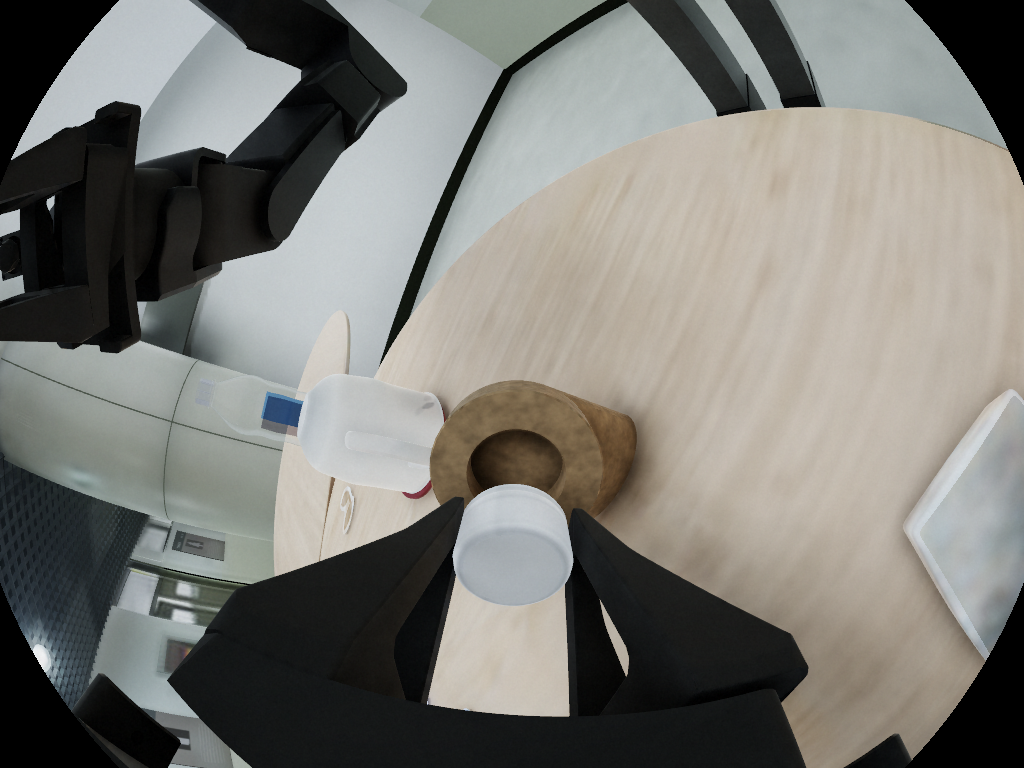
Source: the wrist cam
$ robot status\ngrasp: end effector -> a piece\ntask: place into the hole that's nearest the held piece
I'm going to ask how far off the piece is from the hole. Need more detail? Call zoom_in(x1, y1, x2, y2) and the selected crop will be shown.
zoom_in(380, 400, 630, 650)
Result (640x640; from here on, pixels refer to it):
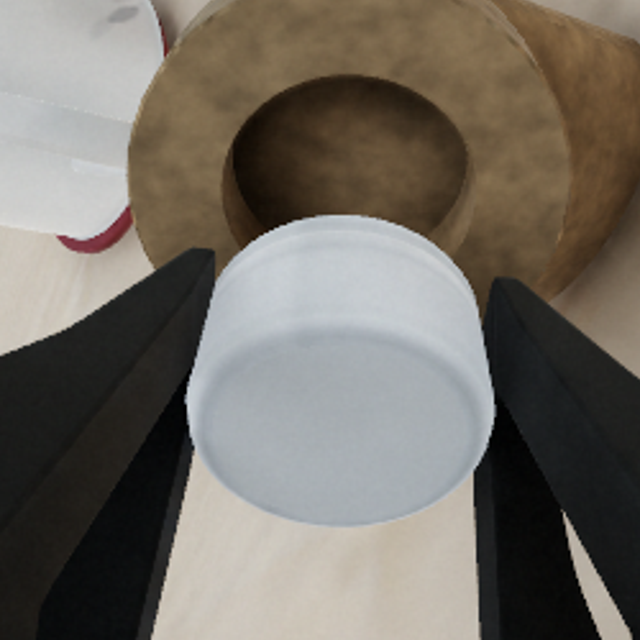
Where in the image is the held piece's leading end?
[342, 317]
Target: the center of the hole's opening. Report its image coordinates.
[348, 195]
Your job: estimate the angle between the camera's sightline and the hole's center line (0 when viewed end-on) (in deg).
26 deg
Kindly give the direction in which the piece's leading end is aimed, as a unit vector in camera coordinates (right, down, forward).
[0.02, -0.27, 0.96]
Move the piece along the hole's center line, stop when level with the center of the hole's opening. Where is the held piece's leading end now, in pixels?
[345, 246]
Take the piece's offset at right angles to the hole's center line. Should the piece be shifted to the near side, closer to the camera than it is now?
Yes
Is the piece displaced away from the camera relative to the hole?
Yes
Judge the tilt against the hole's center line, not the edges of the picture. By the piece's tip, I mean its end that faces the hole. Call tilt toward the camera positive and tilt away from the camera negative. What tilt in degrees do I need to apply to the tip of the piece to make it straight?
-4°
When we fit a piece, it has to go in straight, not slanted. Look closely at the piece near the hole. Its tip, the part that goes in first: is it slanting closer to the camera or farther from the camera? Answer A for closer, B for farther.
A
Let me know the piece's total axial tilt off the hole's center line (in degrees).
4 deg
